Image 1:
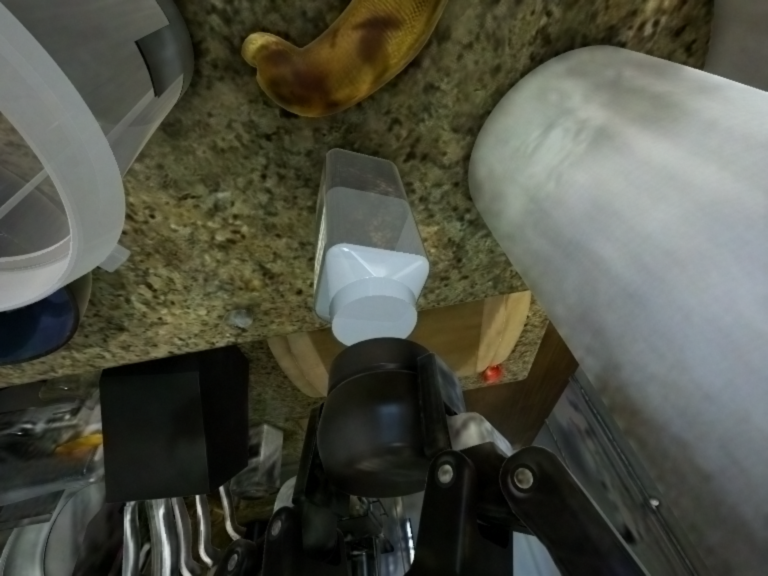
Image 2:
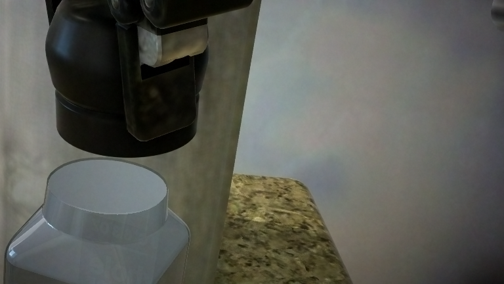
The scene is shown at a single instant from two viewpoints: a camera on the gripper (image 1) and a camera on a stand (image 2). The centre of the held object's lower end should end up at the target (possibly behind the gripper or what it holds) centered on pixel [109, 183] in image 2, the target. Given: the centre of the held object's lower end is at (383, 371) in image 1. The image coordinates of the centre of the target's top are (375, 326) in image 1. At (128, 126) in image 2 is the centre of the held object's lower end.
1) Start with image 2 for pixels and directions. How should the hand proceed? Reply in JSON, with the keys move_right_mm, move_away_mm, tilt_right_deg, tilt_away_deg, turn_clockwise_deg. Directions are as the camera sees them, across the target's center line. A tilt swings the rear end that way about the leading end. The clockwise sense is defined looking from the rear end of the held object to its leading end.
{"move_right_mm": -4.5, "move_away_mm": -0.6, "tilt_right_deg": 4, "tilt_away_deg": 3, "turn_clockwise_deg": 0}
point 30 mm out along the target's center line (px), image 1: (383, 382)
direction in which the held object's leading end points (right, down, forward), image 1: [-0.07, -0.65, 0.75]
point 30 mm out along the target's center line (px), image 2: (116, 104)
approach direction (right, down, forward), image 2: [-0.16, 0.91, 0.38]
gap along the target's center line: 22.2 mm
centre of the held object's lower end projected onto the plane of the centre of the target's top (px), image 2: (122, 183)
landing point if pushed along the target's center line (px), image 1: (377, 331)
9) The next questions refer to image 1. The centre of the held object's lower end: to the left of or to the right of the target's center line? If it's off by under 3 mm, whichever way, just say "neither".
neither
